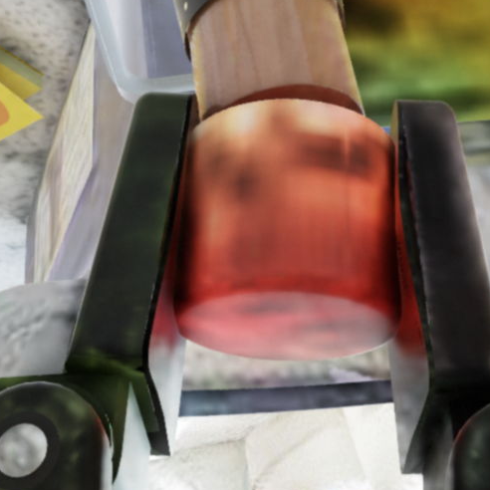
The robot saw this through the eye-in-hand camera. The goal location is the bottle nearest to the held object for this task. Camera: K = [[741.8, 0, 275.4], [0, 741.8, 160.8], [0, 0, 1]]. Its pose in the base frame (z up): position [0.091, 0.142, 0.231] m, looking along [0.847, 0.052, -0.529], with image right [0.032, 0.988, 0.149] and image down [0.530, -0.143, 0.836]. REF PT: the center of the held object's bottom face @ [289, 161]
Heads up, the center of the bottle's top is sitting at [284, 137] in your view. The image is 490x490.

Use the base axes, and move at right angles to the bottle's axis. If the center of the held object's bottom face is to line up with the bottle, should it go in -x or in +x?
+x

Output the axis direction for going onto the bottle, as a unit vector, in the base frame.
[0.00, 0.00, -1.00]

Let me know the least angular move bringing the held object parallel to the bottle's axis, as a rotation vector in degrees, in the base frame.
[-10, -1, 0]

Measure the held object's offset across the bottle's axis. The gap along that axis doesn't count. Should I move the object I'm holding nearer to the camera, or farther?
I should move it farther.

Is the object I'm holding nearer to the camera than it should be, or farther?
It's nearer than it should be.

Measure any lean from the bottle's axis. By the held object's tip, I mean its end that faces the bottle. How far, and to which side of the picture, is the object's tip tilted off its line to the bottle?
10° to the right

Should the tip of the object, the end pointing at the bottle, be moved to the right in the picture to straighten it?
No
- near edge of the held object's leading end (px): [277, 98]
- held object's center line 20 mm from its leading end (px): [285, 322]
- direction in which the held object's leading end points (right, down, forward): [0.03, -0.86, 0.51]
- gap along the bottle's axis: 5.6 mm
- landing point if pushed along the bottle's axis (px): [282, 123]
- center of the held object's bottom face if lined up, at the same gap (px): [291, 174]
